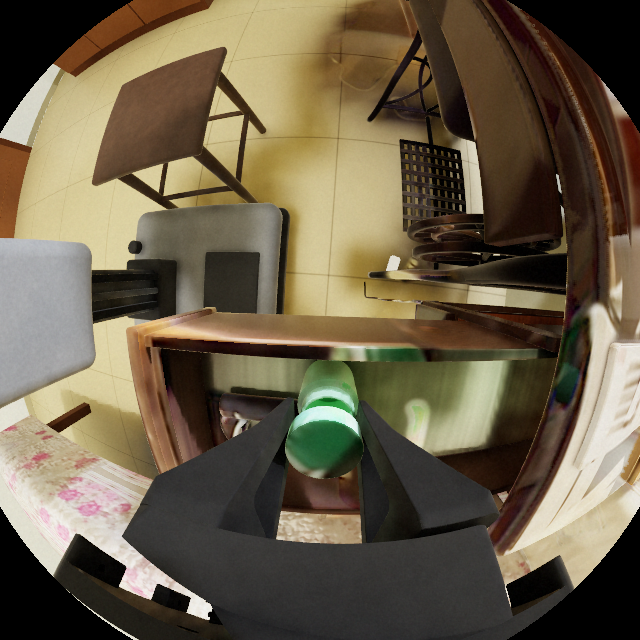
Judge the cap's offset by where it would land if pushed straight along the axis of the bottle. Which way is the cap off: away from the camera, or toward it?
away
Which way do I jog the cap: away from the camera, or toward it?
toward
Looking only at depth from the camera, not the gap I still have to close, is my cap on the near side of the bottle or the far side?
It's on the far side.
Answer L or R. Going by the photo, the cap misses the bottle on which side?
L
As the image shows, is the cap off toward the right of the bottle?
No
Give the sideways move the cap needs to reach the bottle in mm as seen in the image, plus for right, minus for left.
+1 mm
